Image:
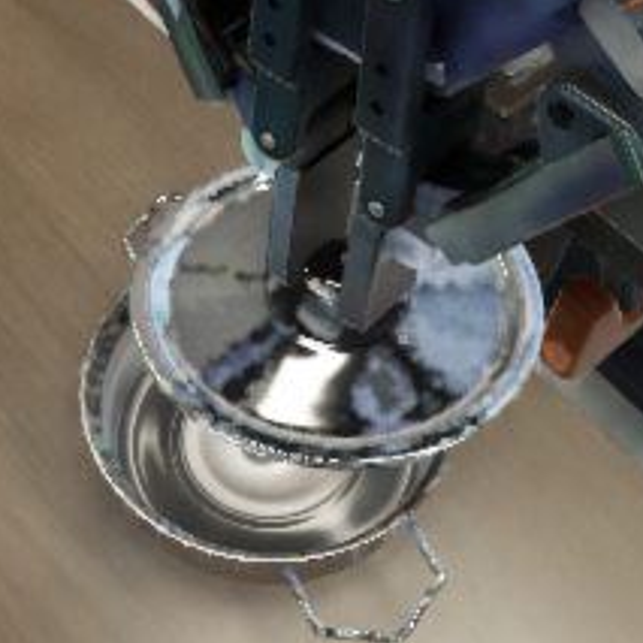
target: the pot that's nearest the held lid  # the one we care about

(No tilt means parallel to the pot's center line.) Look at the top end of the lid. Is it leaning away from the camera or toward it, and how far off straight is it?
Away from the camera, 6 degrees

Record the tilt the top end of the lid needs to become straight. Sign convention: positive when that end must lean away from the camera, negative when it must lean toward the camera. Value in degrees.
-6°

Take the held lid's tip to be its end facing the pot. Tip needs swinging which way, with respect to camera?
Away from the camera.

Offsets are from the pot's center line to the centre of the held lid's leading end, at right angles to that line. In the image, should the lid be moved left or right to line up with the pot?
Left

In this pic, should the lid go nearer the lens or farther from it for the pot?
Nearer
